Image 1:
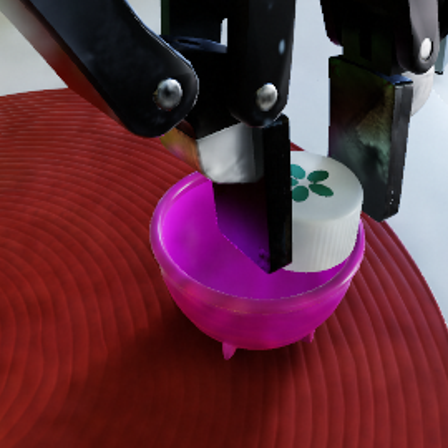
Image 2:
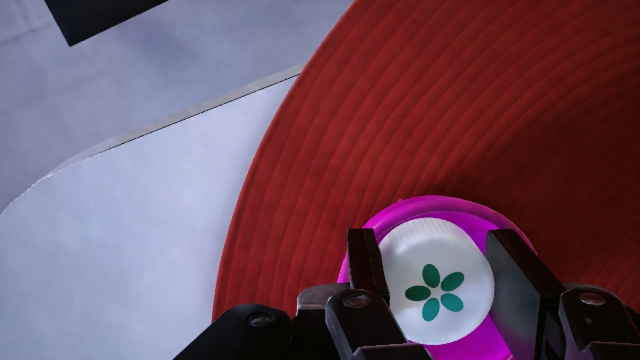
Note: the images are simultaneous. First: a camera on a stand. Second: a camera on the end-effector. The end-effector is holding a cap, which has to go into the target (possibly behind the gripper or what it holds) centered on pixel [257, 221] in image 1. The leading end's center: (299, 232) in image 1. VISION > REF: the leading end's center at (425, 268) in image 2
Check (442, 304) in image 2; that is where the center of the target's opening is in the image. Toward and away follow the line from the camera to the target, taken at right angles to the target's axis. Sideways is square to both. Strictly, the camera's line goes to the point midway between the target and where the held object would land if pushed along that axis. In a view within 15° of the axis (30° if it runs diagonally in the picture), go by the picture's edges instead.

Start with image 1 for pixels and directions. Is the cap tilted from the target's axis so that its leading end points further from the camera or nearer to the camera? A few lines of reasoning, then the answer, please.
If it were straight, the cap would be seen about 48° from end-on
It's seen about 49° from end-on
Its back end leans 49 - 48 = 1° further from the camera, so its leading end points nearer to the camera
Answer: nearer
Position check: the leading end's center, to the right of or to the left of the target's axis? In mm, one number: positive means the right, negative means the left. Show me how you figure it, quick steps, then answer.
Leading end at (299, 232), target at (257, 221)
Gap along the axis ≈ 1.8 mm
Pushed straight in, it lands at (299, 238)
Its miss has a component of 42.3 px to the right
Scale that way ≈ 3.7 px/mm
Offset = 42.3 / 3.7 = 11.4 mm
Answer: +11.4
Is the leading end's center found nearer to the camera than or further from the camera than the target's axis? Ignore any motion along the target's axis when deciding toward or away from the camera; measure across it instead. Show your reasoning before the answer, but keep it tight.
Image 1: leading end at (299, 232), target at (257, 221)
Image 2: leading end at (425, 268), target at (442, 304)
Let g be the gap along the axis, d the offset away from image 1's camera, and s the offset to the right in image 1
s ≈ 11.4 mm
In image 1 it looks -2.4 mm out along the axis: 0.75 g + 0.66 d - 0.03 s = -2.4
In image 2 it looks 0.7 mm across the axis (right is positive): -0.94 d - 0.35 s = 0.7
Solving: g = 1.6 mm, d = -5.0 mm
Answer: nearer
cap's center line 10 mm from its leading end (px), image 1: (302, 202)
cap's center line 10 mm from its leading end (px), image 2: (432, 283)
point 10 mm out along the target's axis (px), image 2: (450, 319)
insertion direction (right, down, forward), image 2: [-0.04, -0.21, 0.98]
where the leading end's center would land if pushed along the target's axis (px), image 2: (423, 266)
